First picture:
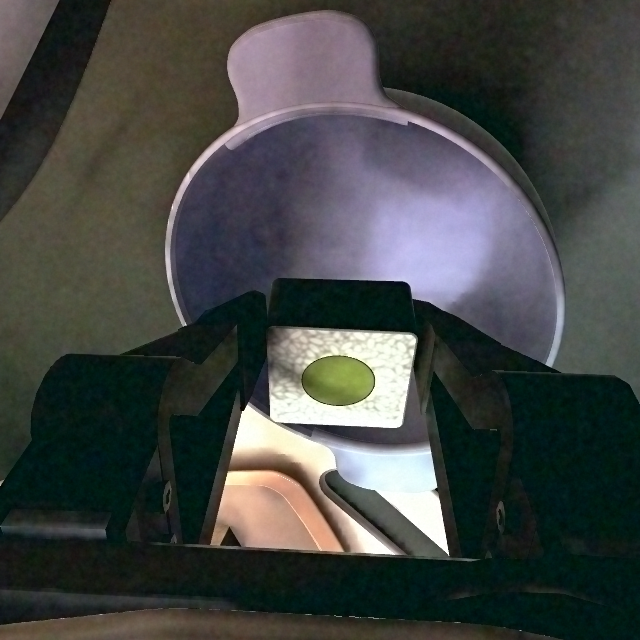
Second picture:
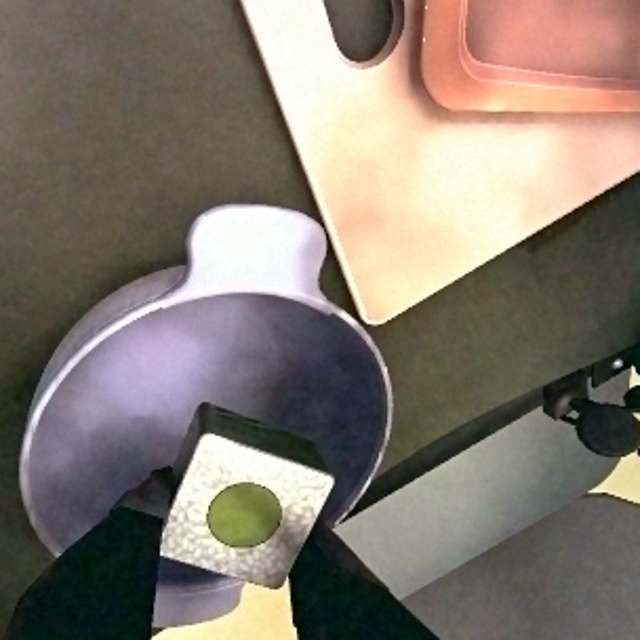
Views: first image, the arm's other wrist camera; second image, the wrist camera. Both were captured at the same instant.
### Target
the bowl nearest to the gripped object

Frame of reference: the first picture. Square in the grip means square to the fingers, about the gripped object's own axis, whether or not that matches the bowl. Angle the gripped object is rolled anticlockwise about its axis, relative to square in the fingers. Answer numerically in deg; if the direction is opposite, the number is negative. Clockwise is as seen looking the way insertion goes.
-1

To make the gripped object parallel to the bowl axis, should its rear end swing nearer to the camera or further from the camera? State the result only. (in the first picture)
Nearer

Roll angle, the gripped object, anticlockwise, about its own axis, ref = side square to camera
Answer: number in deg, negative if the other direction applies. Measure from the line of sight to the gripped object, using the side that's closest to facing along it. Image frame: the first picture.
-2

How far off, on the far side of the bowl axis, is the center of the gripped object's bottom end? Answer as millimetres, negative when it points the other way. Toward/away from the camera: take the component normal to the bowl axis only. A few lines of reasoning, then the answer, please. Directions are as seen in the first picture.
The first picture: leading end at (339, 327), bowl at (348, 308)
The second picture: leading end at (234, 472), bowl at (223, 464)
Let g be the gap along the axis, d the offset away from the first picture's camera, and s the offset to the right in the first picture
s ≈ 0.2 mm
In the first picture it looks 6.0 mm out along the axis: 0.59 g + 0.81 d = 6.0
In the second picture it looks 3.6 mm out along the axis: 0.7 g - 0.37 d - 0.62 s = 3.6
Solving: g = 6.7 mm, d = 2.6 mm
So: 2.6

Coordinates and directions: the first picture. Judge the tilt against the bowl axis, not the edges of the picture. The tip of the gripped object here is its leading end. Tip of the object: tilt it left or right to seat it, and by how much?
Right by 16°

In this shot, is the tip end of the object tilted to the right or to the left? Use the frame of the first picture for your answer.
It's tilted to the left.
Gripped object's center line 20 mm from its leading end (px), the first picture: (339, 378)
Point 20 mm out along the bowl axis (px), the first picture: (329, 347)
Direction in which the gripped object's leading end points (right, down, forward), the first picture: [0.04, -0.66, 0.75]
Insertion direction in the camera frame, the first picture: [0.29, -0.54, 0.79]
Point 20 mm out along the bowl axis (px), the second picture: (243, 512)
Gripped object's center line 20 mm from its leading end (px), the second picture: (243, 513)
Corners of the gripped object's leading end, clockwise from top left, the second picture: (200, 398), (315, 438), (266, 540), (154, 505)
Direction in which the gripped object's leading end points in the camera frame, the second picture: [-0.08, -0.25, 0.97]
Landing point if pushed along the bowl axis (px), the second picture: (228, 458)
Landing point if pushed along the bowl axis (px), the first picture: (345, 315)
